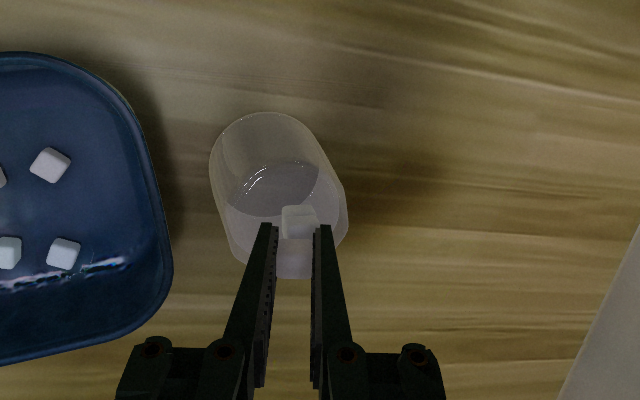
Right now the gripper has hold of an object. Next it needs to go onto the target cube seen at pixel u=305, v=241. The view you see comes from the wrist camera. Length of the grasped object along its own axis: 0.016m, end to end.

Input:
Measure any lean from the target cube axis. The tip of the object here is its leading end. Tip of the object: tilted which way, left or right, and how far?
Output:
12.4° to the right
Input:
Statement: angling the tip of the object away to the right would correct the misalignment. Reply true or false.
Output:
false
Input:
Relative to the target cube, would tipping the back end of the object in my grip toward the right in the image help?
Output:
Yes
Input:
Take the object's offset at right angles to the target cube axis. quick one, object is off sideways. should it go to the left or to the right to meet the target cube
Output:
to the right
